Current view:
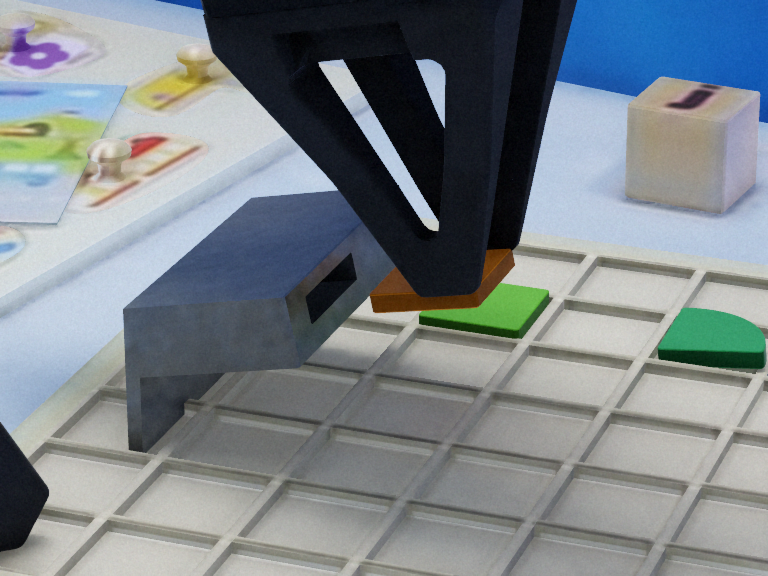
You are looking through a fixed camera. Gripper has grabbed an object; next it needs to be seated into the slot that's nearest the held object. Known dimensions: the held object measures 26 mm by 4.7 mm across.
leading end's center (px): (390, 282)
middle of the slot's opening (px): (331, 287)
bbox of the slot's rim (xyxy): [305, 251, 357, 324]
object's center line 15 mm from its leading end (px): (451, 279)
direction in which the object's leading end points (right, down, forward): [-0.91, 0.05, 0.41]
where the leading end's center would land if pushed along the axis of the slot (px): (357, 285)
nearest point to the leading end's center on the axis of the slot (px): (365, 285)
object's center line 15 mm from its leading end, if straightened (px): (451, 278)

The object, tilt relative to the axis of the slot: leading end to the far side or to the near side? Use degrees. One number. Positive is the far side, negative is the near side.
0

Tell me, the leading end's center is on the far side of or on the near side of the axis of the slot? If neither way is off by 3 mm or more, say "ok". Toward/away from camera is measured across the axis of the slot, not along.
far side

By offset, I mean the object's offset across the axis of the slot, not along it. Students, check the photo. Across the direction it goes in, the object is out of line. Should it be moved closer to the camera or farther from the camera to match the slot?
Closer
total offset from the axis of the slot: 14.3 mm
